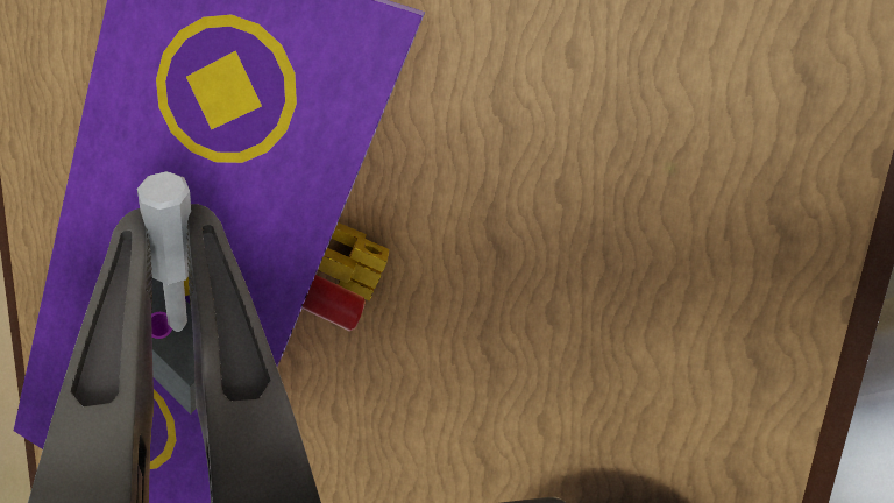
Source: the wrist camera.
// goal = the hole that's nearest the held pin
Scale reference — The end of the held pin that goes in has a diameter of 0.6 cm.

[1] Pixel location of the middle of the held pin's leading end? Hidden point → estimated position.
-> [178, 327]
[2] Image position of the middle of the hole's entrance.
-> [159, 325]
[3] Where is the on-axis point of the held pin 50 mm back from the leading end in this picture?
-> [166, 222]
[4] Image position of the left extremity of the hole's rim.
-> [148, 326]
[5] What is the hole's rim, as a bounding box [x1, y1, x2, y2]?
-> [148, 314, 170, 336]
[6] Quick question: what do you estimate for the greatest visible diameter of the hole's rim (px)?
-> 23 px
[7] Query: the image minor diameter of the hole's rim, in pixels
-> 22 px
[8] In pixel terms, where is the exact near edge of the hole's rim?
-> [160, 336]
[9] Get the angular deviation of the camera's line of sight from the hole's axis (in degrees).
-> 20°
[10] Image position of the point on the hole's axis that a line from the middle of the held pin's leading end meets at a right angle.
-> [157, 310]
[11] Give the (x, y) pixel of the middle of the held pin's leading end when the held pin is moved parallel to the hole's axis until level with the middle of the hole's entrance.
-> [179, 341]
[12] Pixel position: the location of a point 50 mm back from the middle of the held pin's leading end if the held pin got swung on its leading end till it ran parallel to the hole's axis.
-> [173, 255]
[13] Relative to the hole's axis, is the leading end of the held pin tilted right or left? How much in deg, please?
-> right, 1°
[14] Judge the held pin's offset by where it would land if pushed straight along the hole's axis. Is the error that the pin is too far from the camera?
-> No
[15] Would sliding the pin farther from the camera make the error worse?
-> No
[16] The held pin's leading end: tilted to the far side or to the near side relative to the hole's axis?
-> near side
